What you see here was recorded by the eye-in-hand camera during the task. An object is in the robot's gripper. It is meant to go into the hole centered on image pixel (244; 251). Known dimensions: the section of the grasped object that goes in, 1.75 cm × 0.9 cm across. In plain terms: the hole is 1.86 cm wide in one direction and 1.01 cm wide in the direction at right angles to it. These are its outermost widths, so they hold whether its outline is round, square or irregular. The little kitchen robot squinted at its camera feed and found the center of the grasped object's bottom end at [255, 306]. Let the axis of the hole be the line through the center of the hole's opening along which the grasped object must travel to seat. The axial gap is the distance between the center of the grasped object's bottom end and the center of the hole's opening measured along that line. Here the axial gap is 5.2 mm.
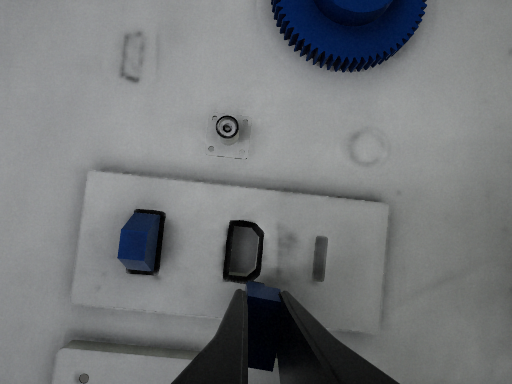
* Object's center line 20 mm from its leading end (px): [259, 327]
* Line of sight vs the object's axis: 19°
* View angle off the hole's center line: 6°
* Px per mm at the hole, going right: 2.7
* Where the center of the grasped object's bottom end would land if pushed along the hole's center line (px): [254, 302]
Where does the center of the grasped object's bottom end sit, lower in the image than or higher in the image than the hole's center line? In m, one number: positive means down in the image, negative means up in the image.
0.019
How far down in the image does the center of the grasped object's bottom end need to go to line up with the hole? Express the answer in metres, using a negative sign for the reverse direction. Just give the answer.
-0.019
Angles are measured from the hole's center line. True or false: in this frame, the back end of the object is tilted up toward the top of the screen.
False
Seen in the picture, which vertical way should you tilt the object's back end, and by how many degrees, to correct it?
Up, 4°
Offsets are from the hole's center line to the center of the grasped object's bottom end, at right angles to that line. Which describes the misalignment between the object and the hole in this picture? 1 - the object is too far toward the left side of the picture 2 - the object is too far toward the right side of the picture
2
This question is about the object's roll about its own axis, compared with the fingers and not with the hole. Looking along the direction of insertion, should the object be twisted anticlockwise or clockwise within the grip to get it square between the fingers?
anticlockwise
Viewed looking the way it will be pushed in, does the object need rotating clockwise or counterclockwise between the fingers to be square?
counterclockwise
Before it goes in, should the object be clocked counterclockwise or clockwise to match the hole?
counterclockwise
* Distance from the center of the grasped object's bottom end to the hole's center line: 0.019 m
